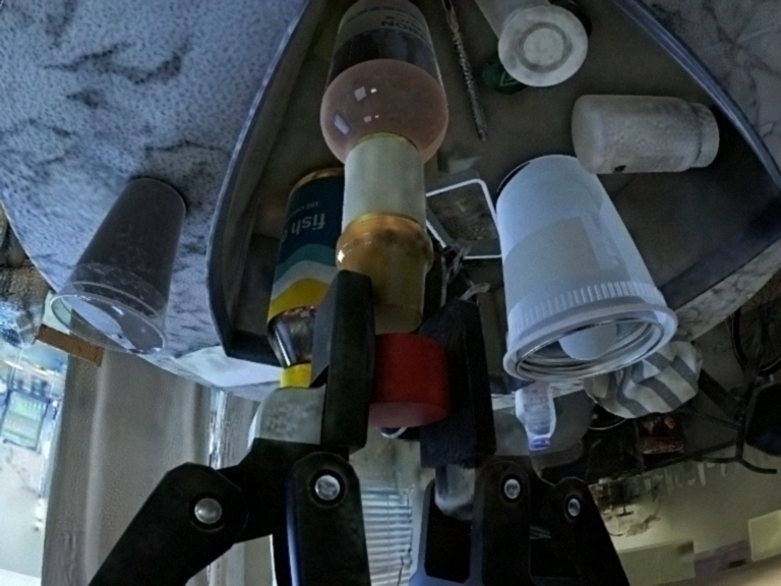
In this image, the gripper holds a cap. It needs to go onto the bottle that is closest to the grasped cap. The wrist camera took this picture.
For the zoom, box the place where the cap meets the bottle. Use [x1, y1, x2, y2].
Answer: [310, 230, 500, 420]
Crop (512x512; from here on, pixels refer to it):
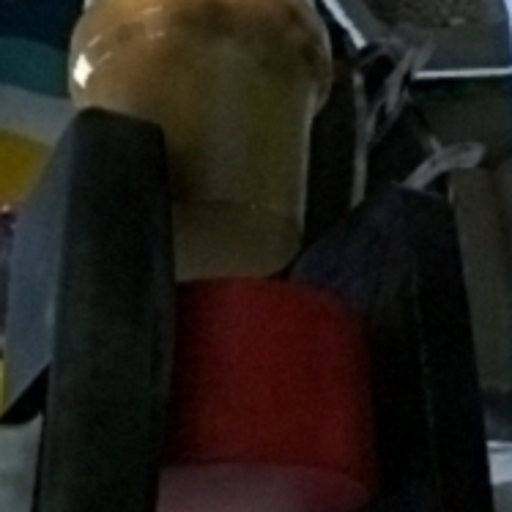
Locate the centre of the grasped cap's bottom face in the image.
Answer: x=225, y=336
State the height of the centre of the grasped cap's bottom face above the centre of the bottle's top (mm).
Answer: 9.8
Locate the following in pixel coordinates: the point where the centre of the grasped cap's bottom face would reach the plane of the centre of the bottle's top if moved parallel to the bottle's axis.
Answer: x=223, y=235
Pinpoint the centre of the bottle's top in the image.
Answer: x=203, y=248
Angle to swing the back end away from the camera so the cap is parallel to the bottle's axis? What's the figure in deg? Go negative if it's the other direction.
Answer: 1
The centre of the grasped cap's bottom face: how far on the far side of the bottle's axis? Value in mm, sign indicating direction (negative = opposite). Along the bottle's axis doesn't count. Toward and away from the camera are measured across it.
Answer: -2.6
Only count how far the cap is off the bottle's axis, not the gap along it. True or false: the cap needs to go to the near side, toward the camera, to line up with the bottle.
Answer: False
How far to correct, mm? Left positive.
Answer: 1.8 mm
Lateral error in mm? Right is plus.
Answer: 1.8 mm
